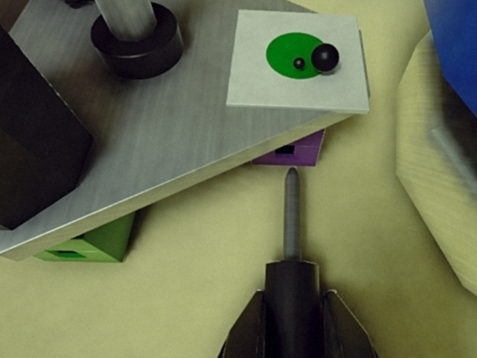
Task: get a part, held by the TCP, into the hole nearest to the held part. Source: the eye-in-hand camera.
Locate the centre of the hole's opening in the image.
[285, 150]

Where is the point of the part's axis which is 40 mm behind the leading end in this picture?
[291, 309]

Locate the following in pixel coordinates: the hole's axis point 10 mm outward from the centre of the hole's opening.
[284, 179]

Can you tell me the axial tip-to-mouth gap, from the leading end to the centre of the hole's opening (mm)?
5.1 mm

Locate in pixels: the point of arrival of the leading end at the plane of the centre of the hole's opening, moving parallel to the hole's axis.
[292, 153]

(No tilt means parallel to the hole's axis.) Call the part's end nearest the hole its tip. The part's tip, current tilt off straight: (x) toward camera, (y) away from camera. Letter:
x

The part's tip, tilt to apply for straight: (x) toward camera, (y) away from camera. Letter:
y

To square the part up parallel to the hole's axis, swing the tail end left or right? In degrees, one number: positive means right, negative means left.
0

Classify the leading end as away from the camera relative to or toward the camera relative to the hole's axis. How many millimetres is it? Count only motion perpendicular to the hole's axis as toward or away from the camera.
away, 1.8 mm

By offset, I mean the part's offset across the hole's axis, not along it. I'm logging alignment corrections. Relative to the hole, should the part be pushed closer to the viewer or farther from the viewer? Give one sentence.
It should be pushed closer to the viewer.
